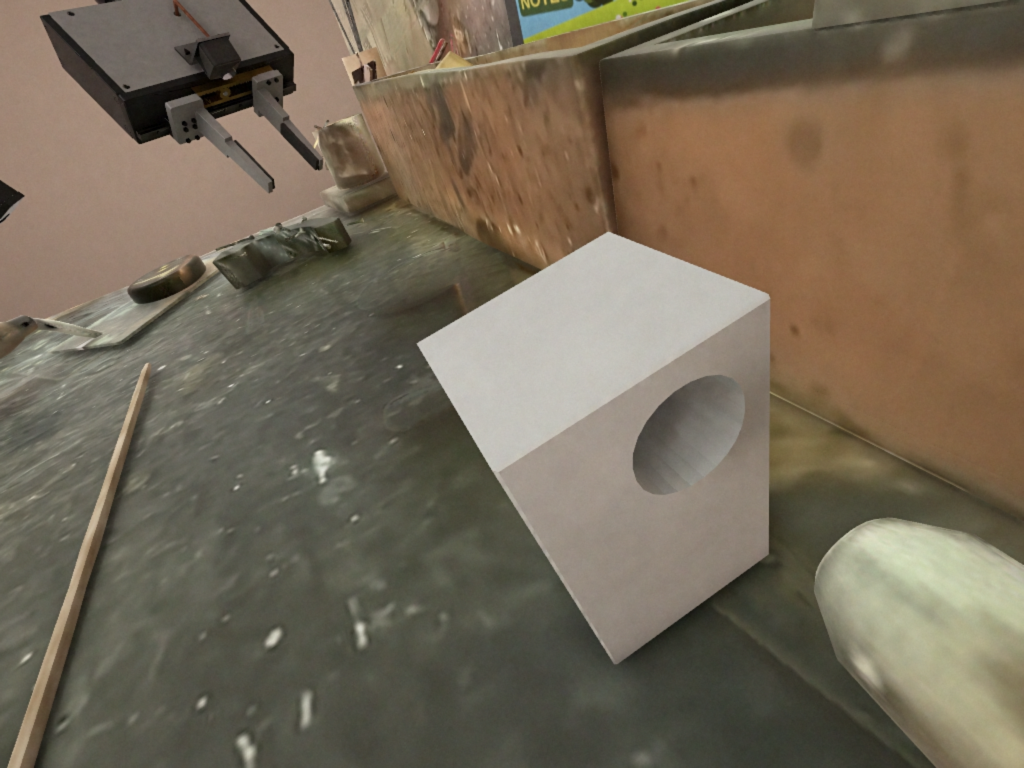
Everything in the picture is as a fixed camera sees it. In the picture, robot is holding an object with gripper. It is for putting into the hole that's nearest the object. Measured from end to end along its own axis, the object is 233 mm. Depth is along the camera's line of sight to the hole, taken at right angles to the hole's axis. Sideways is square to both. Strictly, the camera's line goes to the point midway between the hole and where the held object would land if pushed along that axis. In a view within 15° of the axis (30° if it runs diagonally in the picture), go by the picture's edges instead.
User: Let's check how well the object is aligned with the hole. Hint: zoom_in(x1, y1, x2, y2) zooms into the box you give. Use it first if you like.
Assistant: zoom_in(490, 298, 960, 768)
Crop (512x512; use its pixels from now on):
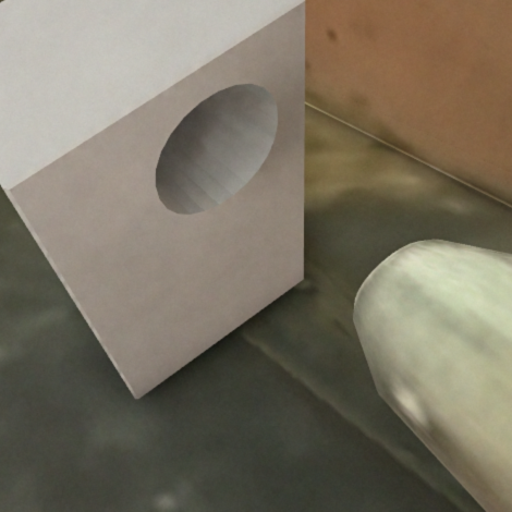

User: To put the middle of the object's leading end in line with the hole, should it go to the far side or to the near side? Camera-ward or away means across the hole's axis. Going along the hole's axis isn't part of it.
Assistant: far side

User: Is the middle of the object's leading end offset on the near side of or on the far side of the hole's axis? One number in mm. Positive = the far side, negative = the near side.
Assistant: -3.3

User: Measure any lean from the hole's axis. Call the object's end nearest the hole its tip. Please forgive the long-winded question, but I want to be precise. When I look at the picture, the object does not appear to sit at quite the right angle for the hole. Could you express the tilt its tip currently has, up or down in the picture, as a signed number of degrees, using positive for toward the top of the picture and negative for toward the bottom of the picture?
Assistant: +2°
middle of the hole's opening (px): (218,153)
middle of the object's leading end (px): (388,278)
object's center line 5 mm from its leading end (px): (438,318)
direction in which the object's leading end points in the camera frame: [-0.39, -0.50, 0.77]
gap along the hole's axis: 26.0 mm
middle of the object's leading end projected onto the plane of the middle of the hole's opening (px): (213,140)
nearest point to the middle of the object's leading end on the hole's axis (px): (388,290)
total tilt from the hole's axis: 2 deg
